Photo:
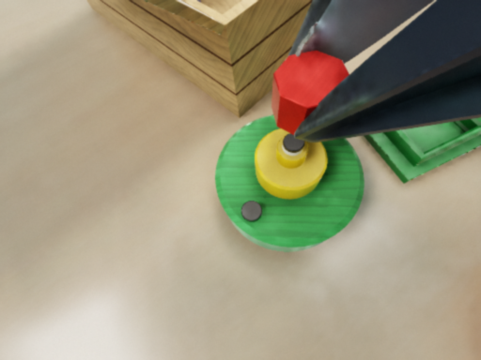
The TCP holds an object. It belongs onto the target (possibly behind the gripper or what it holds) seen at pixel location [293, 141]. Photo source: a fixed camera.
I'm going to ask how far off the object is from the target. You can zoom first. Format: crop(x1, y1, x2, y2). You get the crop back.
crop(230, 50, 360, 180)
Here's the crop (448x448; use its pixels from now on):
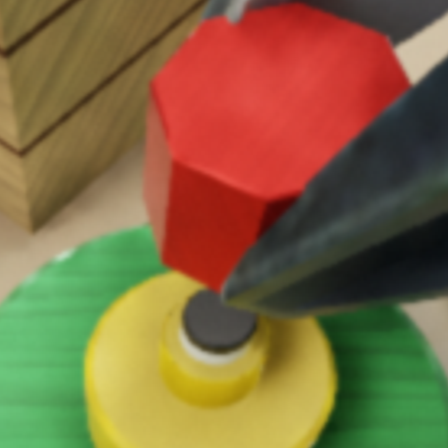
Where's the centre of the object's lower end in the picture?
(252, 213)
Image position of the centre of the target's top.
(220, 315)
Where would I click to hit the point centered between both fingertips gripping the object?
(238, 203)
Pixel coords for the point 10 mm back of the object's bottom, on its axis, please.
(272, 137)
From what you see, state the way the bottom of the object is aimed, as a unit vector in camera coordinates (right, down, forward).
[0.09, 0.38, 0.92]
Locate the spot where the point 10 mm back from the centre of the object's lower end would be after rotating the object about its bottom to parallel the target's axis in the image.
(271, 136)
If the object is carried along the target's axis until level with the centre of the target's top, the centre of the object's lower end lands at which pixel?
(237, 275)
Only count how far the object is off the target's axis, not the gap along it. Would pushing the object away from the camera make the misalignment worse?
Yes
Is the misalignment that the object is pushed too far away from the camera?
Yes
